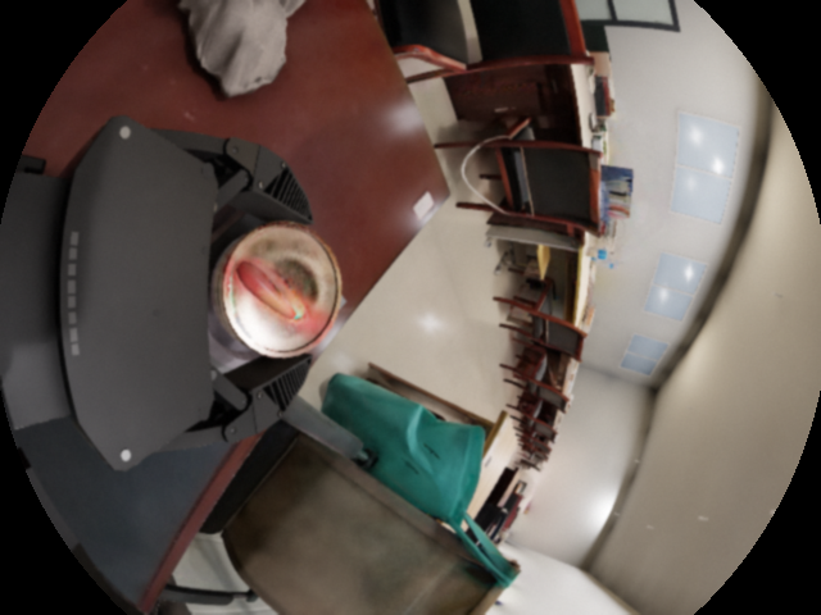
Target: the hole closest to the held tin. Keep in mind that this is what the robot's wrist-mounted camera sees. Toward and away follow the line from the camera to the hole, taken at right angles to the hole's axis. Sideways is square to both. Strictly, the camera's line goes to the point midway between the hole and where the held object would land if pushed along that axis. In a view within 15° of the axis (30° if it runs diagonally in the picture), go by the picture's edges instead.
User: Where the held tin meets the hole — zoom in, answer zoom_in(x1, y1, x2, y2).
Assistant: zoom_in(110, 140, 340, 370)
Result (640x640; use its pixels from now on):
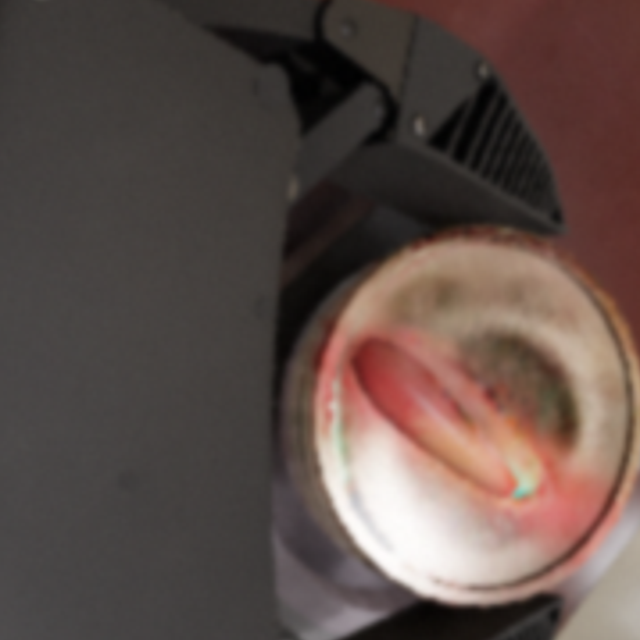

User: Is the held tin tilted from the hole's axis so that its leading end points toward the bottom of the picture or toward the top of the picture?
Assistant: down

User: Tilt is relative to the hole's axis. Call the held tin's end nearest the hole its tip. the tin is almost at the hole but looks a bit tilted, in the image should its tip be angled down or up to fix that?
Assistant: its tip should be angled up.

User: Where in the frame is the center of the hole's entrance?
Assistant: (415, 467)

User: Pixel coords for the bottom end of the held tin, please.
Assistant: (435, 415)

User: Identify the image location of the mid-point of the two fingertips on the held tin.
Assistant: (540, 413)

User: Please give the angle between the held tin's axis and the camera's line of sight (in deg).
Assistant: 23

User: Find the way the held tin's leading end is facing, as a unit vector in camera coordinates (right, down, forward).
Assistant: [-0.79, -0.05, 0.62]

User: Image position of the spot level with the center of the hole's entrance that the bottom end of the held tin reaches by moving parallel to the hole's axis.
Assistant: (422, 408)
